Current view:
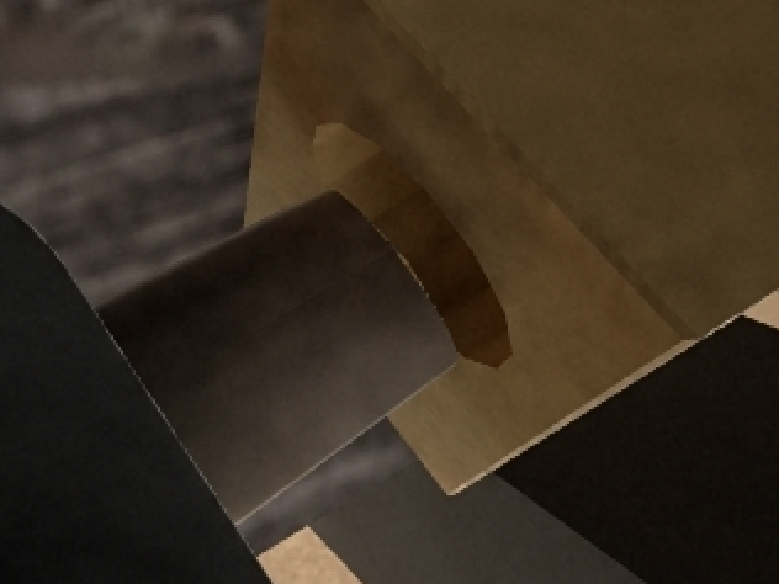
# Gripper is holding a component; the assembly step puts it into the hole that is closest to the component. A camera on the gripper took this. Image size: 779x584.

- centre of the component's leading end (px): (407, 262)
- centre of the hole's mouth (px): (404, 243)
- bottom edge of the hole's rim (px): (499, 368)
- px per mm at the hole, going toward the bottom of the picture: 11.4
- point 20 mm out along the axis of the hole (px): (221, 356)
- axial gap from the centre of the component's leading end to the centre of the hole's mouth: 3.1 mm
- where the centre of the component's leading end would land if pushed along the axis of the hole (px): (438, 243)
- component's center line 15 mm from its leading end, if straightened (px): (260, 353)
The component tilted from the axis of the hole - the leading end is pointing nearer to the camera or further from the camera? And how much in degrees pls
nearer, 6°
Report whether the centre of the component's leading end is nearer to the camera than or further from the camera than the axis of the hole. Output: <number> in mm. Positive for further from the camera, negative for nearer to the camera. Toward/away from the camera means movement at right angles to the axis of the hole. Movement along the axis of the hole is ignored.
-7.5
